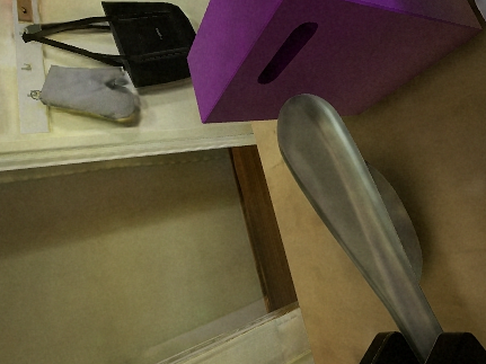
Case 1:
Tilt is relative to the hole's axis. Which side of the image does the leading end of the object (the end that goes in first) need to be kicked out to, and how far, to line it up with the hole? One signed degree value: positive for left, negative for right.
-12°
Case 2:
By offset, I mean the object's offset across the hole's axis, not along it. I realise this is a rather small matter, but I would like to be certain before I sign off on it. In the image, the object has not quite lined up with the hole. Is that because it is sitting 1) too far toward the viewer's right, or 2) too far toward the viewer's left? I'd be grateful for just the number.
2
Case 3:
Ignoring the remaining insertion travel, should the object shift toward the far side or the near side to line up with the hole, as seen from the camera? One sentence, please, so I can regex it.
It should shift toward the near side.
